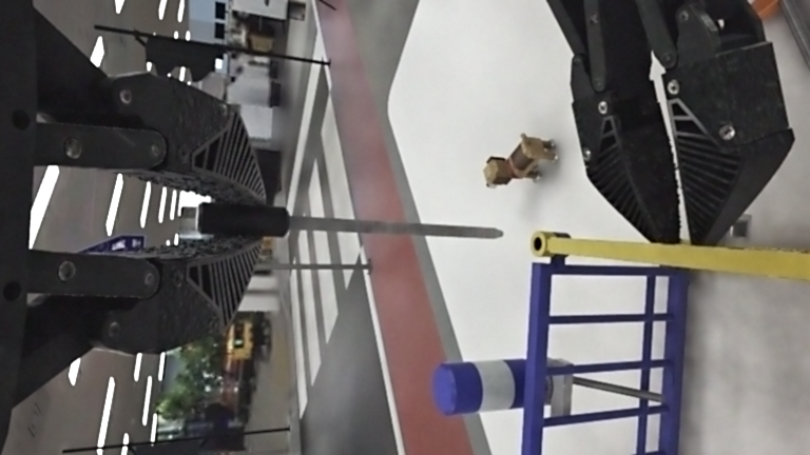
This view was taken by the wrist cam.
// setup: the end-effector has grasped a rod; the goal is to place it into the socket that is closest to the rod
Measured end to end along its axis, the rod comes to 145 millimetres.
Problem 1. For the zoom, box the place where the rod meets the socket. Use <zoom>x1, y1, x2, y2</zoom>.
<zoom>450, 180, 580, 310</zoom>
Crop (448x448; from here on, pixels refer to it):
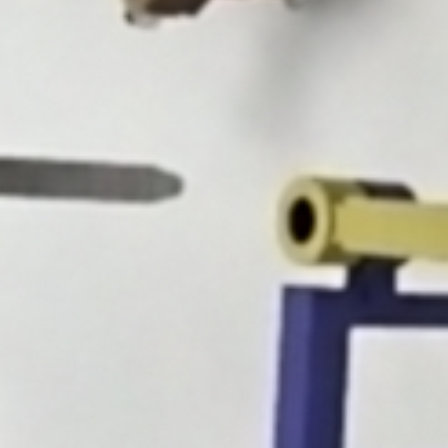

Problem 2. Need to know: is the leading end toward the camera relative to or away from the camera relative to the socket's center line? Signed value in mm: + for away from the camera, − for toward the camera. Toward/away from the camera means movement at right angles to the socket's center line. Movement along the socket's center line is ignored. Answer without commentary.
0

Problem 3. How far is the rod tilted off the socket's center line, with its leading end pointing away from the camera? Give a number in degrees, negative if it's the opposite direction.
4

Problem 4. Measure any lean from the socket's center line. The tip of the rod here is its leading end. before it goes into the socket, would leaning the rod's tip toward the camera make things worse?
no

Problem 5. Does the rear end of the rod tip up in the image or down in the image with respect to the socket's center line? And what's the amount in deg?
0°

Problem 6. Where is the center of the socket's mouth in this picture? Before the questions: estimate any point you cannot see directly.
(301, 220)

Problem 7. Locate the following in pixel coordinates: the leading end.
(177, 185)

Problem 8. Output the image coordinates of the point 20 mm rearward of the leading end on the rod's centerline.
(63, 179)

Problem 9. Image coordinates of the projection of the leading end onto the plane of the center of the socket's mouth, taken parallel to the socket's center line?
(303, 191)

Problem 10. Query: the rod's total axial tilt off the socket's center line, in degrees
4
